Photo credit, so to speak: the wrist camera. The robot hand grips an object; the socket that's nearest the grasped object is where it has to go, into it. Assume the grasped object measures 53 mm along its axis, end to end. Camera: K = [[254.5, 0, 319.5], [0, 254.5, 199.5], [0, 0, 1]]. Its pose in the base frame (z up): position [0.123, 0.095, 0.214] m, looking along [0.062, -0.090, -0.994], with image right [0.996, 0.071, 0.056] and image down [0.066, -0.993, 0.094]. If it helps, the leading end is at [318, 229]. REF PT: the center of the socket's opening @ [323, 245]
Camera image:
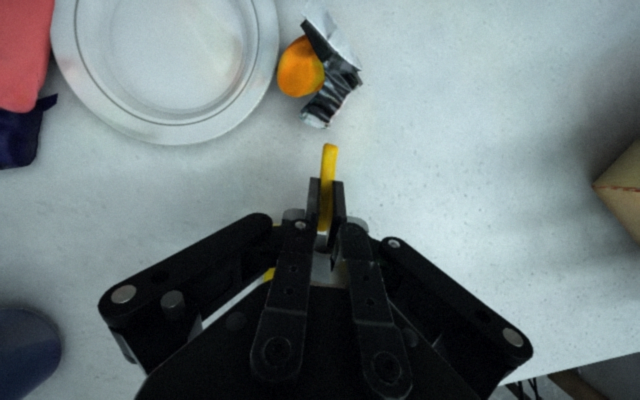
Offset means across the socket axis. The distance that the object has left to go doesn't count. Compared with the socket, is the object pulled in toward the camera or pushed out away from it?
Pushed out

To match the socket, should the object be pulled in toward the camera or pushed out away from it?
Pulled in

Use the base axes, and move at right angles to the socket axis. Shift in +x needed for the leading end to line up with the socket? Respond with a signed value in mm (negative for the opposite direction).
4.6

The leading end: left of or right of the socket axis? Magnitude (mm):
left, 5.0 mm

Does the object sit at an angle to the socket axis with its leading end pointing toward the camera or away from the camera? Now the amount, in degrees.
toward, 9°

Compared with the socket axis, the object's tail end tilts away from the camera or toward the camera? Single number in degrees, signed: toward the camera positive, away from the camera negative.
-9

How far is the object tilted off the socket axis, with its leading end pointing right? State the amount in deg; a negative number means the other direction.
3

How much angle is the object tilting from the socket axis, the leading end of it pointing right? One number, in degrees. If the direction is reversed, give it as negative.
3

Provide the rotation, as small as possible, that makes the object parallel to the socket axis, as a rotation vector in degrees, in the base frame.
[10, 0, -2]

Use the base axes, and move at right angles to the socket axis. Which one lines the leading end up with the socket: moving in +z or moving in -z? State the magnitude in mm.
+z, 2.5 mm

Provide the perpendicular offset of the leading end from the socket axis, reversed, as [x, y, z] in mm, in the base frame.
[4.6, -1.2, 2.5]
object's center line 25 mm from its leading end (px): [324, 190]
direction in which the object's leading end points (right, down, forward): [-0.15, 0.97, 0.21]
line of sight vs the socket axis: 59°
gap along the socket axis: 9.2 mm
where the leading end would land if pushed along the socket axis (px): [315, 242]
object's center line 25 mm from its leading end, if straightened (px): [326, 192]
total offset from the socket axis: 5.4 mm
